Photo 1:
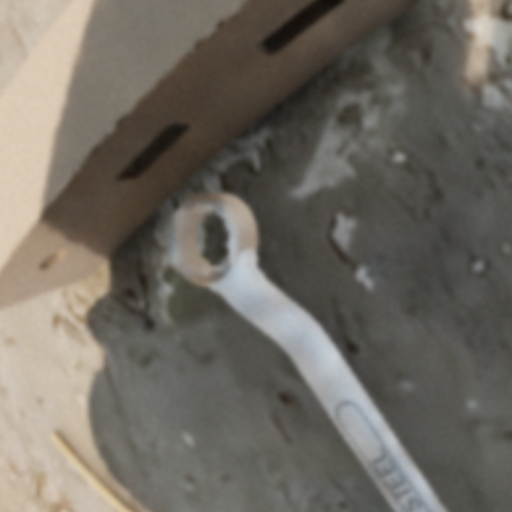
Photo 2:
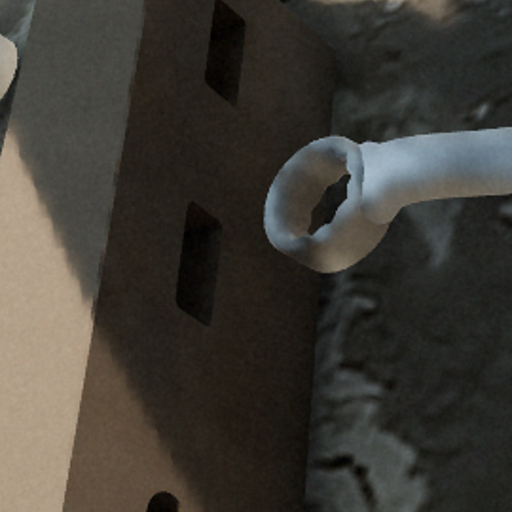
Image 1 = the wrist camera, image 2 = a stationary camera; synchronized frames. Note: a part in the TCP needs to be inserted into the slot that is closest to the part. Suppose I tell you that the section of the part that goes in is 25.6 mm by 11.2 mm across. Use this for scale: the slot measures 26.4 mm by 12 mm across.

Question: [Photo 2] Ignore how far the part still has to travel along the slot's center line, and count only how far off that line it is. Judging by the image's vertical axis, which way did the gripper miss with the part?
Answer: Up

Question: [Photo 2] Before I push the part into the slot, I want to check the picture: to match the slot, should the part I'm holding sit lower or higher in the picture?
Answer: lower

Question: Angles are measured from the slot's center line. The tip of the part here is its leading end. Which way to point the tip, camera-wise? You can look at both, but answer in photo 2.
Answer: Toward the camera.

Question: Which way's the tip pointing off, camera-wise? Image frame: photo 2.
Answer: Away from the camera.

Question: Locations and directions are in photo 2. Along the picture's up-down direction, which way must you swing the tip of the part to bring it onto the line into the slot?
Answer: Upward

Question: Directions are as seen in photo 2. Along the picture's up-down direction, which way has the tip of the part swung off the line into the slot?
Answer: Downward
